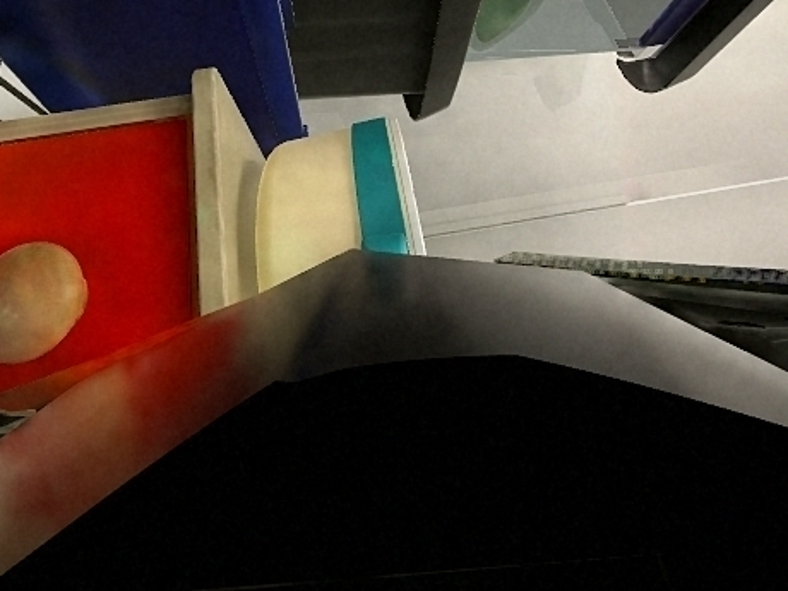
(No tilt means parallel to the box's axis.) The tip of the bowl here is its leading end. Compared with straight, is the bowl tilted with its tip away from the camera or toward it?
It's tilted with its tip away from the camera.
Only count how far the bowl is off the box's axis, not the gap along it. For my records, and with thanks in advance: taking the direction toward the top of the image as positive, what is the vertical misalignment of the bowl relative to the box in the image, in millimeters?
+1 mm
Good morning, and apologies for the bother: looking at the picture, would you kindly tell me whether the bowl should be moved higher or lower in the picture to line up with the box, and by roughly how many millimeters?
Lower, by 1 mm
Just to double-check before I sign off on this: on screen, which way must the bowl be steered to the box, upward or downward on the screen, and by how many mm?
Downward, 1 mm
